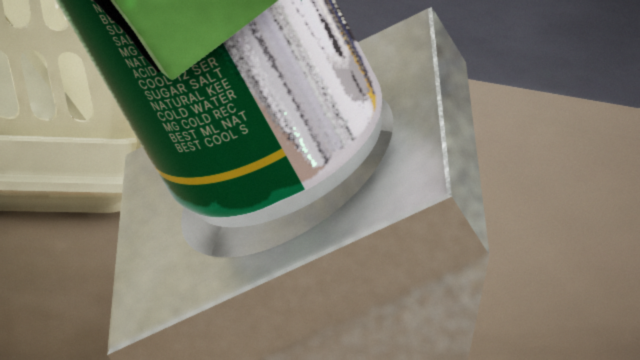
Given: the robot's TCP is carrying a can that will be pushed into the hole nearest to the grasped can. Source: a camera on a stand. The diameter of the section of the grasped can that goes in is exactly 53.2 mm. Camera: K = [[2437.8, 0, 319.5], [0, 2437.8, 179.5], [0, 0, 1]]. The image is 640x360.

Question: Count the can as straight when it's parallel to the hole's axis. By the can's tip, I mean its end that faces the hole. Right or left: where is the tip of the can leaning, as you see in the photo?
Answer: left

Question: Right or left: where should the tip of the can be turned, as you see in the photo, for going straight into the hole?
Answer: right

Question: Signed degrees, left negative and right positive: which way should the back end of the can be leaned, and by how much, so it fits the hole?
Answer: -4°

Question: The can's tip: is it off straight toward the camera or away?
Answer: Toward, by 2°.

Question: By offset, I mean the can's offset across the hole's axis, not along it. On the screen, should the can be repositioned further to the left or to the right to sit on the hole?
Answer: It should be repositioned further to the left.

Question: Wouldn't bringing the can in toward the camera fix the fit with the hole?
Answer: No

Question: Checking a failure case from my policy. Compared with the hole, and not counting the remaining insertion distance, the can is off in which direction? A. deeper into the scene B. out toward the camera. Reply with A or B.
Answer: B
